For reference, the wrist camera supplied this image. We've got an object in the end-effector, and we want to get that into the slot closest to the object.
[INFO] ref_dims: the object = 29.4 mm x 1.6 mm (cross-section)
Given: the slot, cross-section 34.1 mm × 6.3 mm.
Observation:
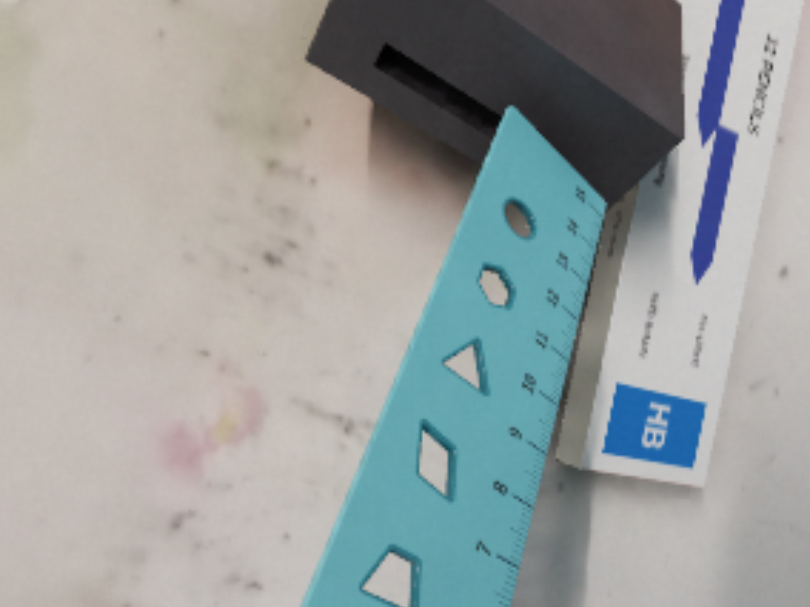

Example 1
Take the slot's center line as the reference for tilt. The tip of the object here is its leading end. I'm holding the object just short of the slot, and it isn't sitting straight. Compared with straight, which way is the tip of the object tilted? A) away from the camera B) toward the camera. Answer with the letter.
A

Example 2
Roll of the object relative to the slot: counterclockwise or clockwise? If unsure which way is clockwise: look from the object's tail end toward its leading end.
clockwise

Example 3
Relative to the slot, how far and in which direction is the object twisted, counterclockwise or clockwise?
It's twisted 11° clockwise.

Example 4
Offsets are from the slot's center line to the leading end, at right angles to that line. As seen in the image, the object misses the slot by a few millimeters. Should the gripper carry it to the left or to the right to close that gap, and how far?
To the left, 23.8 mm

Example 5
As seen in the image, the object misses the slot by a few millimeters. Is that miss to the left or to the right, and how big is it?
To the right, 23.8 mm

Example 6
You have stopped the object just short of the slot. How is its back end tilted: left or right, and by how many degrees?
Left, 7°

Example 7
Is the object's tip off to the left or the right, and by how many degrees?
The right, 7°

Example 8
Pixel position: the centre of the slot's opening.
(453, 100)

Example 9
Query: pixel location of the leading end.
(559, 157)

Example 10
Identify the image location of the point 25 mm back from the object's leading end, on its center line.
(533, 238)

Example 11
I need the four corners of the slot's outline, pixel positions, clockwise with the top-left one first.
(385, 42), (528, 133), (513, 151), (372, 65)

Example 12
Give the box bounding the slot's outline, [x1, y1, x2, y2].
[372, 42, 528, 151]

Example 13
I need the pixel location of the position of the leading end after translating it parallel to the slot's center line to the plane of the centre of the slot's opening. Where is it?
(563, 123)

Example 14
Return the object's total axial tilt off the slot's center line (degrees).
7
